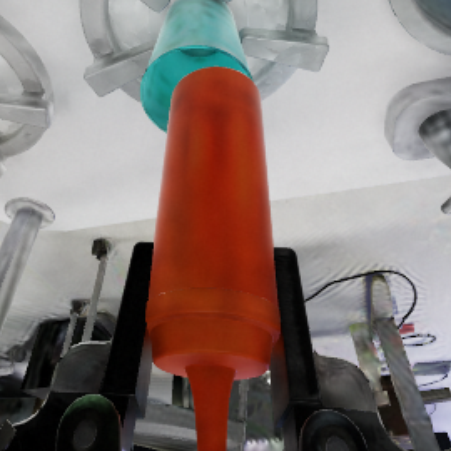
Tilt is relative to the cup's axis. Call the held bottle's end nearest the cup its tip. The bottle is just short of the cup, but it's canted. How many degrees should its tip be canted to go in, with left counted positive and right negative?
+2°
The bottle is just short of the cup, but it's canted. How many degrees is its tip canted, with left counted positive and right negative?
-2°
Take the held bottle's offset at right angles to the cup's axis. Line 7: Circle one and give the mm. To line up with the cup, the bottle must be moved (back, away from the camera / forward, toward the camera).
Back, away from the camera, 3.1 mm
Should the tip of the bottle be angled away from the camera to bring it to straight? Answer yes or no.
yes
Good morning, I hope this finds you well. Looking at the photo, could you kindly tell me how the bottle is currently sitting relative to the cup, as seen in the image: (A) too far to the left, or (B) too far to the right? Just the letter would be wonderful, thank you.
B
